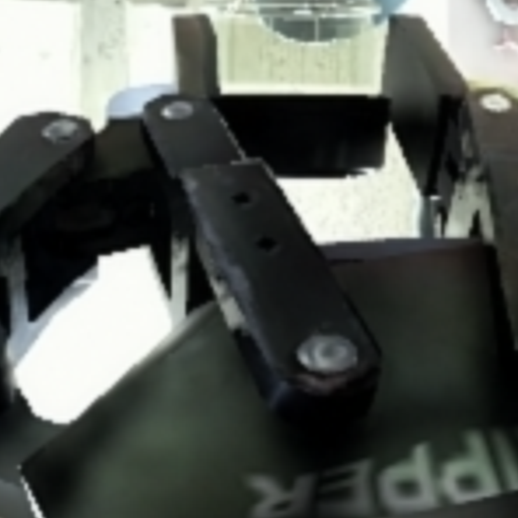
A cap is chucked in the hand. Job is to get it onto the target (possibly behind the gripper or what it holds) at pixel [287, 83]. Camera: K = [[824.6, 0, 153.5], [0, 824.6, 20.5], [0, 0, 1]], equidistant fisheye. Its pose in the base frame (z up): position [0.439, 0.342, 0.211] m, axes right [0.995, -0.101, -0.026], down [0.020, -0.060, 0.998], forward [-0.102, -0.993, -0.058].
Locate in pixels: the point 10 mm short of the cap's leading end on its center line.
[294, 144]
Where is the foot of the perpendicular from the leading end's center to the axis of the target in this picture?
[287, 96]
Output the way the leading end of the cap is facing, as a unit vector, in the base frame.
[0.00, -0.07, -1.00]
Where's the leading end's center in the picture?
[295, 96]
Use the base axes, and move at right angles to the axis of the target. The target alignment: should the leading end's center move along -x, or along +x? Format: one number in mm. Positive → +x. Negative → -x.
-1.7
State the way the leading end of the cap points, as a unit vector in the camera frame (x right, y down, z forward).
[0.03, -0.99, 0.12]
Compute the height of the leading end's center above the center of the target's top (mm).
2.6
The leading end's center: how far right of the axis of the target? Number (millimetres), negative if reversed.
1.7
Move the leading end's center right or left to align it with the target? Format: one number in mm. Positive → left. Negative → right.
1.7
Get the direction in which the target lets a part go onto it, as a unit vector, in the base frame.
[0.00, 0.00, -1.00]
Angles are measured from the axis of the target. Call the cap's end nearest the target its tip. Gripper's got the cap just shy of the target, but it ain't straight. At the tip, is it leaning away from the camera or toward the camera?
Away
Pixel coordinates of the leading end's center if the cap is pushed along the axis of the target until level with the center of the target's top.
[296, 83]
